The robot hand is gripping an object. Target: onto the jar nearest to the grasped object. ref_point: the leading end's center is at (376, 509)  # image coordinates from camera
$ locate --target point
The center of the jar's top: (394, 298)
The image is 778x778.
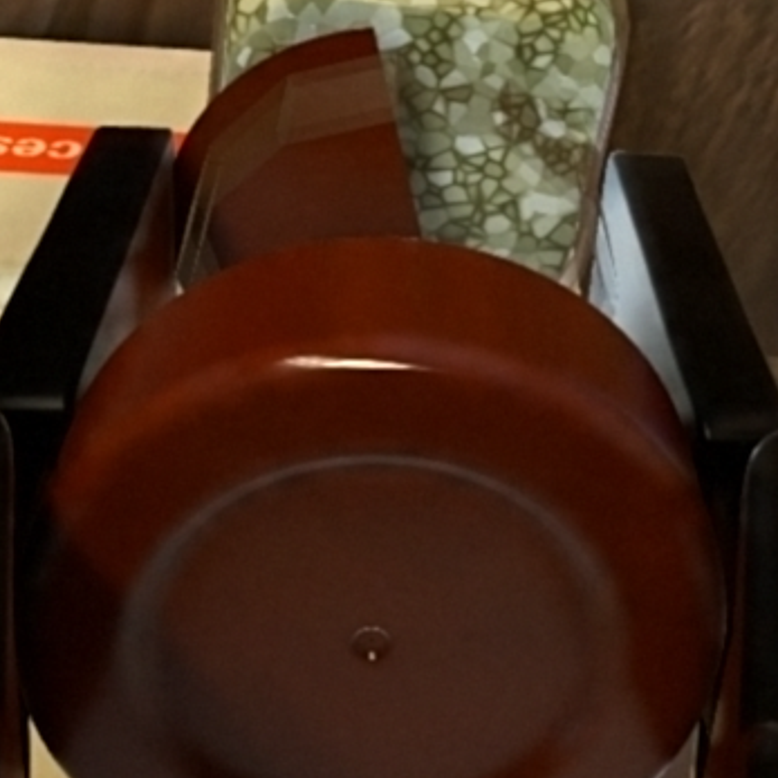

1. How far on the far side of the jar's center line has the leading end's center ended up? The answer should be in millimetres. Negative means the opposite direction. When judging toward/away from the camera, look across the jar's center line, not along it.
-0.3

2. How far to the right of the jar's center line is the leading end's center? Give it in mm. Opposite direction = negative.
-0.4

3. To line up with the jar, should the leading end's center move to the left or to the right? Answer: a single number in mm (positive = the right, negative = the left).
+0.4

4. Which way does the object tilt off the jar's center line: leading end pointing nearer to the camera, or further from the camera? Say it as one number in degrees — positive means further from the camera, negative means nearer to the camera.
+6

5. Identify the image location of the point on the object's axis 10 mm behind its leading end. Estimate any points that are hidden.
(372, 627)

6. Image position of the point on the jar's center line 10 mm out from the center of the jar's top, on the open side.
(390, 383)

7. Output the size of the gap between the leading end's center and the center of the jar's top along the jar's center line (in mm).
22.4 mm

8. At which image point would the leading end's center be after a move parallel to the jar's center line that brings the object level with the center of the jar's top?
(389, 296)

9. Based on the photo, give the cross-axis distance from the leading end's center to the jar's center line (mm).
0.5 mm
